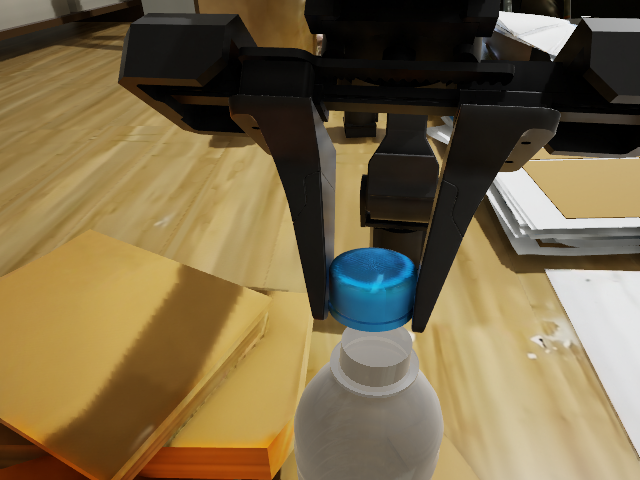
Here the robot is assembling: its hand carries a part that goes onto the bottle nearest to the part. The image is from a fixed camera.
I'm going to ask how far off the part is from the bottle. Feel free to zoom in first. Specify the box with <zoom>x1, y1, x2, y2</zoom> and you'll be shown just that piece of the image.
<zoom>270, 240, 440, 410</zoom>
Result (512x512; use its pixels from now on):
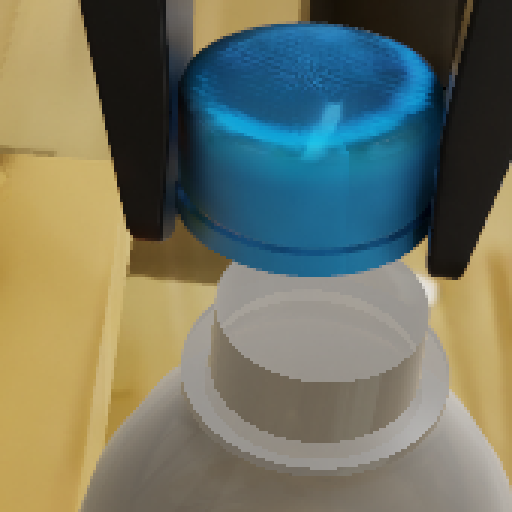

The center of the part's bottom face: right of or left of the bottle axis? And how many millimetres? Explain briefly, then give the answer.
Leading end at (304, 194), bottle at (321, 303)
Gap along the axis ≈ 12.5 mm
Pushed straight on, it lands at (301, 270)
Its miss has a component of 21.3 px left
Scale that way ≈ 8.09 px/mm
Offset = 21.3 / 8.09 = 2.6 mm
Final answer: 2.6 mm left

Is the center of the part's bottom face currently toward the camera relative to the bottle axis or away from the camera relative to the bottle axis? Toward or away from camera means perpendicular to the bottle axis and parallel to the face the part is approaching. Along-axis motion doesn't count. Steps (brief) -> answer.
Leading end at (304, 194), bottle at (321, 303)
Gap along the axis ≈ 12.5 mm
Pushed straight on, it lands at (301, 270)
Its miss has a component of 31.1 px away from the camera
Scale that way ≈ 5.65 px/mm
Offset = 31.1 / 5.65 = 5.5 mm
Final answer: away

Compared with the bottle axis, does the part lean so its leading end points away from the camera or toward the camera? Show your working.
If it were straight, the part would be seen about 50° from end-on
It's seen about 55° from end-on
Its top leans 55 - 50 = 5° away from the camera, so its leading end points toward the camera
Final answer: toward
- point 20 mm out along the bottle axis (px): (327, 176)
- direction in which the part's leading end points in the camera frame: [0.02, 0.89, 0.46]
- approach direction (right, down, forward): [0.03, 0.84, 0.54]
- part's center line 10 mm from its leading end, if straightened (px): (307, 129)
